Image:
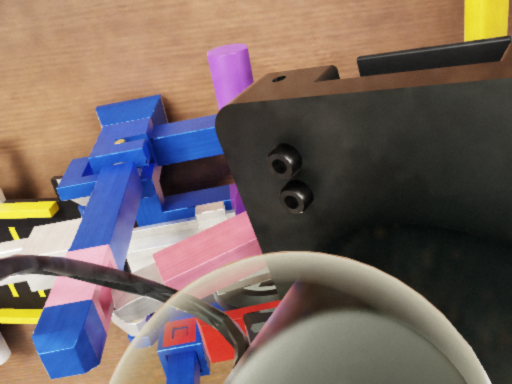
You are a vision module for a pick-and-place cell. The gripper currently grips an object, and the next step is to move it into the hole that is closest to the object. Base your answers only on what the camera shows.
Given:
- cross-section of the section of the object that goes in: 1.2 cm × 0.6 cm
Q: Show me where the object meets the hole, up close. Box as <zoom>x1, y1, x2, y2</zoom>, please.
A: <zoom>70, 144, 310, 384</zoom>
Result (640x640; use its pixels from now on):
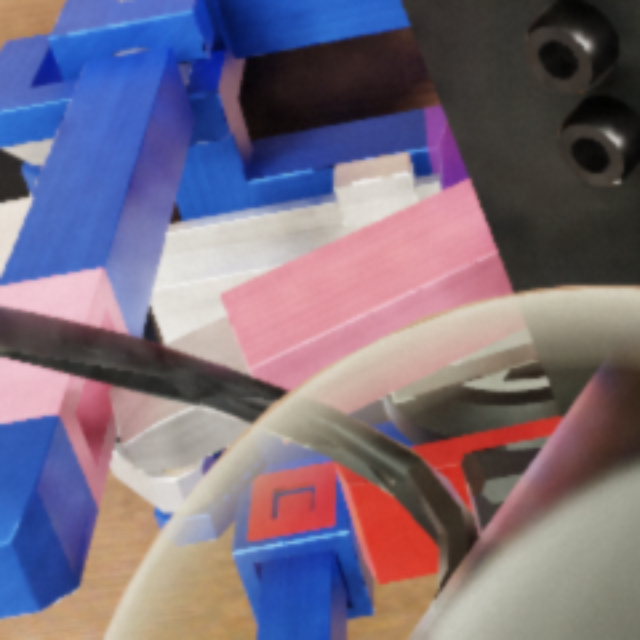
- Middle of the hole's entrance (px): [100, 384]
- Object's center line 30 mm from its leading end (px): [405, 294]
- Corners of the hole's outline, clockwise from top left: [103, 308], [122, 359], [96, 466], [74, 412]
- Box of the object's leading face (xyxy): [104, 383, 138, 478]
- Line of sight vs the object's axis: 83°
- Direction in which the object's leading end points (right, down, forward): [-0.89, 0.41, -0.19]
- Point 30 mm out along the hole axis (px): [402, 328]
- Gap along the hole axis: 2.2 mm
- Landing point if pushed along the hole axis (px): [98, 434]
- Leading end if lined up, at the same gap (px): [122, 380]
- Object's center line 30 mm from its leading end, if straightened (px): [429, 373]
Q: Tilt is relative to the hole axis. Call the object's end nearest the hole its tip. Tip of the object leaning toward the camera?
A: Yes
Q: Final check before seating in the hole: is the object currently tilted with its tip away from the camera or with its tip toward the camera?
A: It is tilted with its tip 10° toward the camera.
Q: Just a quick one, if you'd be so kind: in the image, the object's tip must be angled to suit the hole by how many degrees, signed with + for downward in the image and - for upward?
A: -15°
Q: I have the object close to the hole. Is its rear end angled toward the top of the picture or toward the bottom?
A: Top
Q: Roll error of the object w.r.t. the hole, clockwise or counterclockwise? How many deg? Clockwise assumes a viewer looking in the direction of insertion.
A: Counterclockwise, 1°
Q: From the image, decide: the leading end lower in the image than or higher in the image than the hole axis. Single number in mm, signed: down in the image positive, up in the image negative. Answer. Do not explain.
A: +4.6
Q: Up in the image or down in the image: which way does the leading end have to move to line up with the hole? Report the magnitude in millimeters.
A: Up, 4.6 mm
